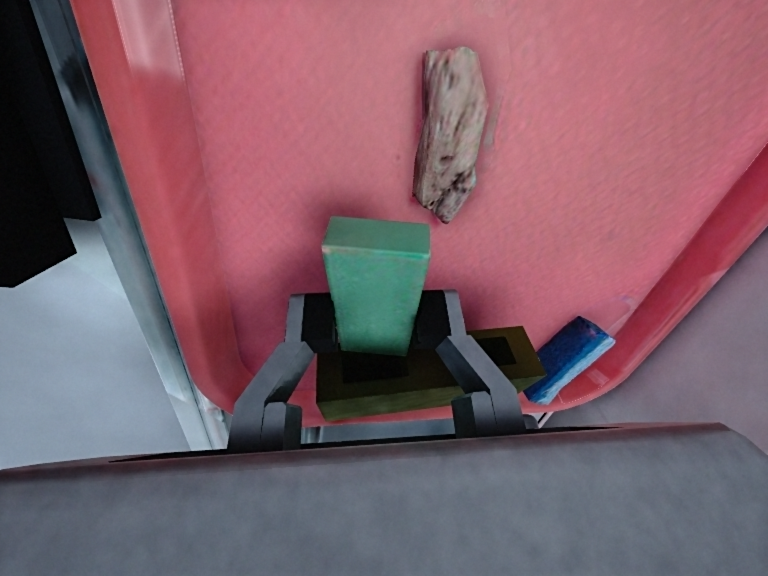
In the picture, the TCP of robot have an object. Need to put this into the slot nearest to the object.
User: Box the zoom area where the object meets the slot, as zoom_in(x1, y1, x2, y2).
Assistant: zoom_in(290, 140, 530, 380)
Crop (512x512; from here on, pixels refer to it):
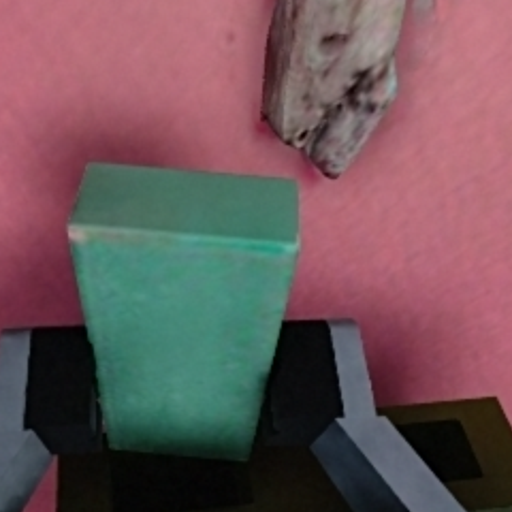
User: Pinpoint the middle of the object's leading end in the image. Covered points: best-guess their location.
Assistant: (181, 427)
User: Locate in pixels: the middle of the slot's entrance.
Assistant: (179, 478)
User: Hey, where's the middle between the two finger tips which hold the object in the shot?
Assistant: (180, 329)
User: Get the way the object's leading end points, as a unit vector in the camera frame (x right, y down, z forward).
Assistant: [-0.04, 0.62, 0.78]
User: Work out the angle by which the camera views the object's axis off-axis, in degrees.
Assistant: 27
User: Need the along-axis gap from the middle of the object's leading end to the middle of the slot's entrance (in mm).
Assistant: 7
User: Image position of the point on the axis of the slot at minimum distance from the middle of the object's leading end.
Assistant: (180, 465)
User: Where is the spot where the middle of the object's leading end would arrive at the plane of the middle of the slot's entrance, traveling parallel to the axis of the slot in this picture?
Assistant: (180, 441)
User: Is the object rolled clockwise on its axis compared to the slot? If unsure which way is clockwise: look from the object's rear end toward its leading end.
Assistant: yes
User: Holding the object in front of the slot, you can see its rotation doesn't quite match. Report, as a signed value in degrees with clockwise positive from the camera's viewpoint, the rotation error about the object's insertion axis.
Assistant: +12 degrees
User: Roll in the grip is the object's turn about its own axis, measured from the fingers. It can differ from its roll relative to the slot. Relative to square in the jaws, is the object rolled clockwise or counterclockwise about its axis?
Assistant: clockwise
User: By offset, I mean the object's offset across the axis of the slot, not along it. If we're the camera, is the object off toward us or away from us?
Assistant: away from us
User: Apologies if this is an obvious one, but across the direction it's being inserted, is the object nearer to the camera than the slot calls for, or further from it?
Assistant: further
